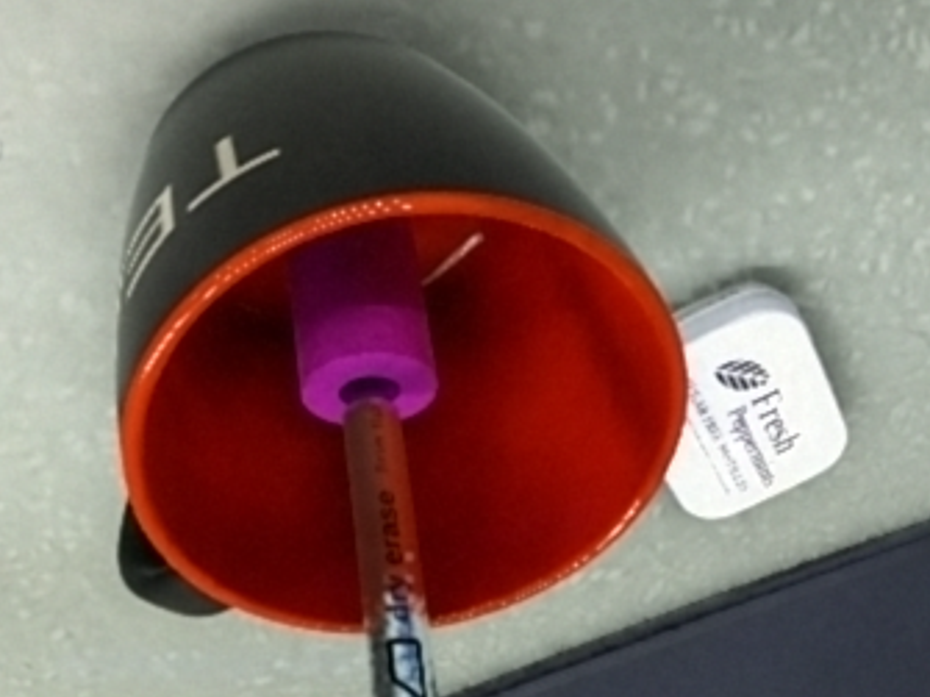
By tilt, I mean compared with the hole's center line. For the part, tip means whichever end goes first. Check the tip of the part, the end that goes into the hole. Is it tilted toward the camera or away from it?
Away from it

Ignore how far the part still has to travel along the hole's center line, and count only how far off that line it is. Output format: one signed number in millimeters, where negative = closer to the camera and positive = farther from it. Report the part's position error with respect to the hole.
-2.5
